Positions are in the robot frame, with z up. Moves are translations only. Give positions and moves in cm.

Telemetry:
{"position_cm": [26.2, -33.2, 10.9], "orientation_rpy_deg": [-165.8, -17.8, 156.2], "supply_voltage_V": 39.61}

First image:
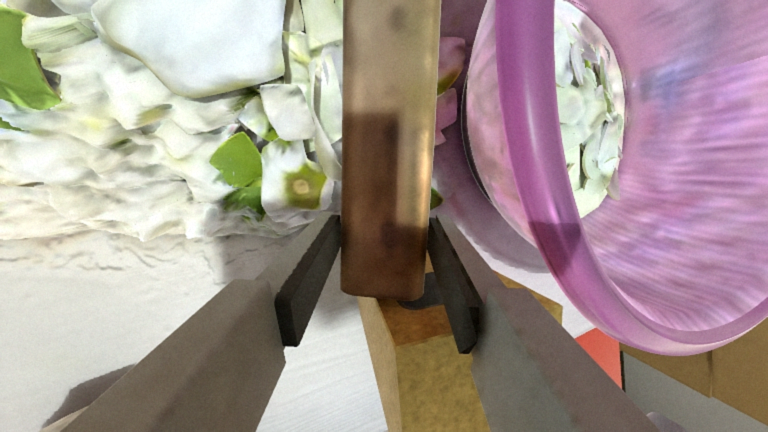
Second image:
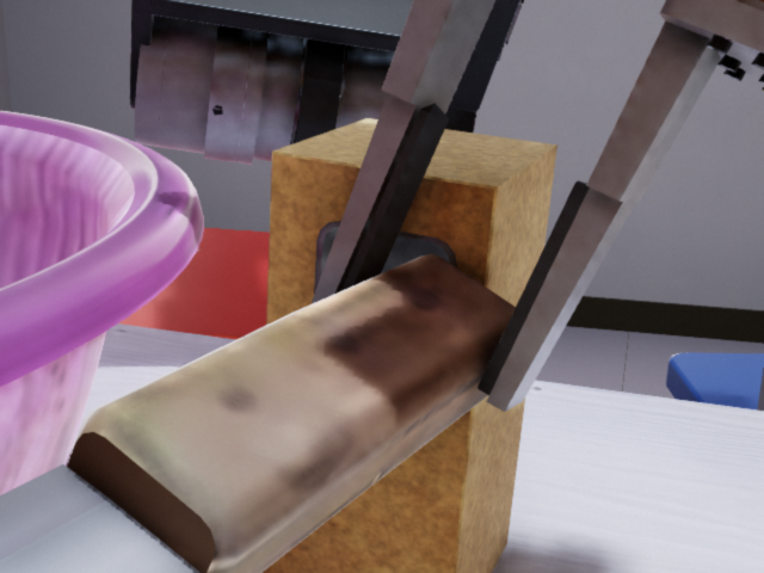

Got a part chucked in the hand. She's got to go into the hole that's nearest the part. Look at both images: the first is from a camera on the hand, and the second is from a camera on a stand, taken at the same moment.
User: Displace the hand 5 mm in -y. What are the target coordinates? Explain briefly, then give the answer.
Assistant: Now at [26.2, -33.2, 10.9]
Move by [0.0, -0.5, 0.0]
x: 26.2 + 0.0 = 26.2
y: -33.2 - 0.5 = -33.7
z: 10.9 + 0.0 = 10.9
=> [26.2, -33.7, 10.9]
